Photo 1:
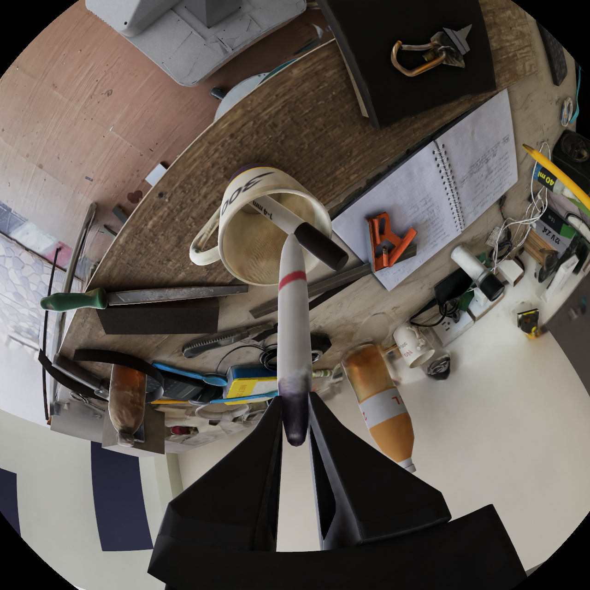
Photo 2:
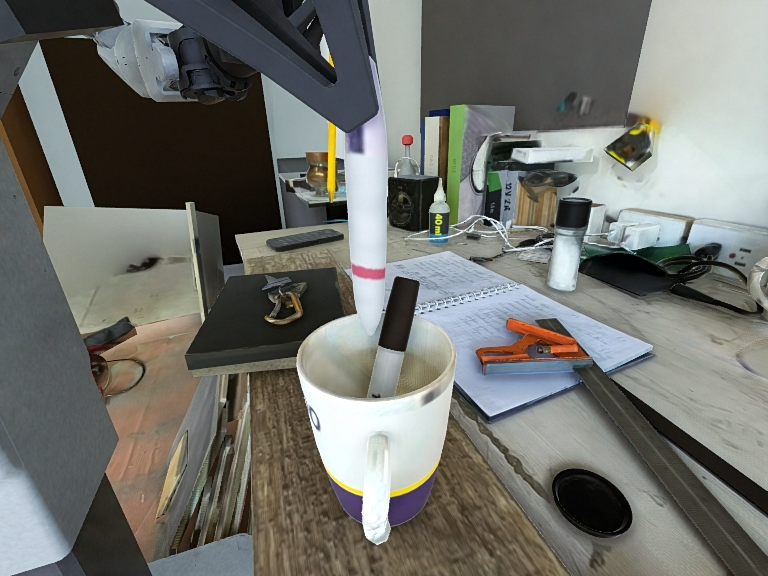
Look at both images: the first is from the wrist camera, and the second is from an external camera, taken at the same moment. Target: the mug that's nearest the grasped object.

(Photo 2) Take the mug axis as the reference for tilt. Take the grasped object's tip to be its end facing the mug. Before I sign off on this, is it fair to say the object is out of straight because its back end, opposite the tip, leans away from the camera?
No

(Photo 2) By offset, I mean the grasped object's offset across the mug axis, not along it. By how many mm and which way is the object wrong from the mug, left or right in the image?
2.9 mm left

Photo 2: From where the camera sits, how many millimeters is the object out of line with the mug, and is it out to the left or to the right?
2.9 mm, to the left

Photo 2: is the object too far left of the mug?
yes

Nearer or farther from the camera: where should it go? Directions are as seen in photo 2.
nearer

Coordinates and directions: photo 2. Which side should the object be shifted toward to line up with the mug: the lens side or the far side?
the lens side
